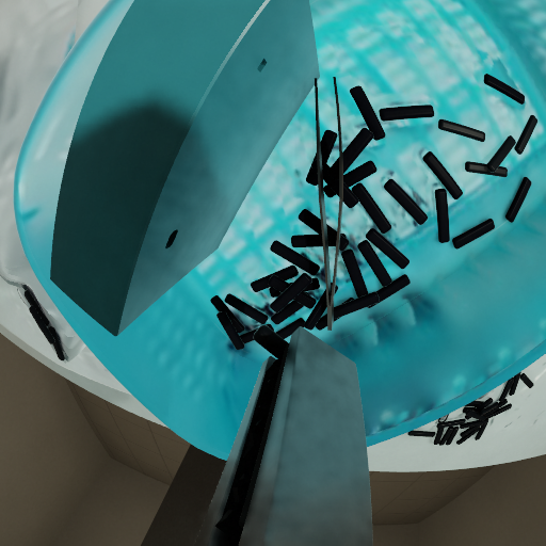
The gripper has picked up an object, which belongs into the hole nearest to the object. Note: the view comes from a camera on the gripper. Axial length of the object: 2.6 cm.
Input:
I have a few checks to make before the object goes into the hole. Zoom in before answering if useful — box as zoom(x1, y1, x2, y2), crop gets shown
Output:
zoom(40, 120, 300, 380)
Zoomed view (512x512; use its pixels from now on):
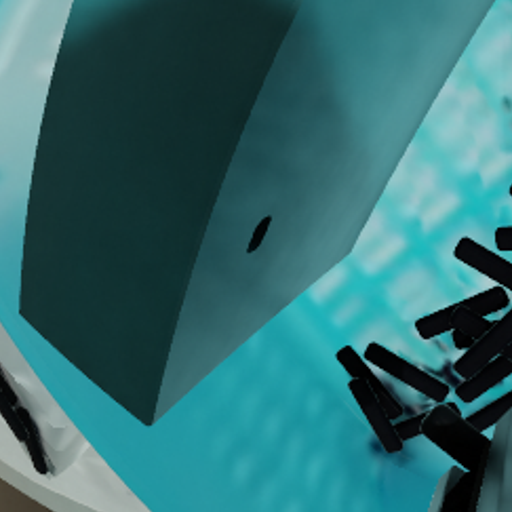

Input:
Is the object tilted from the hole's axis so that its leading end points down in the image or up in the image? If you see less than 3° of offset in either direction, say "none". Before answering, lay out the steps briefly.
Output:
Leading end at (427, 414)
10 mm back along its center line: (485, 459)
If it were straight, that would be at (489, 451)
The difference has a component of 9.6 px down in the image
At about 7.28 px/mm, that's 9.6 / 7.28 = 1.3 mm
Its rear end leans asin(1.3 / 10) = 7° that way, so its leading end points up in the image
Final answer: Up

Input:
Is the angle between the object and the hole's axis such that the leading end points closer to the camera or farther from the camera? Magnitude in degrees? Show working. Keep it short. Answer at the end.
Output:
If it were straight, the object would be seen about 96° from end-on
It's seen about 93° from end-on
Its rear end leans 96 - 93 = 3° closer to the camera, so its leading end points farther from the camera
Final answer: 3° farther

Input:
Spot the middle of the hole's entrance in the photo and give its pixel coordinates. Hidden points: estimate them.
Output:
(259, 234)

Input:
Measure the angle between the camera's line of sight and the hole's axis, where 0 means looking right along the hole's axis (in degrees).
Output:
71

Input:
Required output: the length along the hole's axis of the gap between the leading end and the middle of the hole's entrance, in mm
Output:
32.9

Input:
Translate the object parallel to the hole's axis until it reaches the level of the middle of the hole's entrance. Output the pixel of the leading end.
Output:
(227, 283)

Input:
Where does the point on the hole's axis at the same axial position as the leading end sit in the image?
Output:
(459, 363)
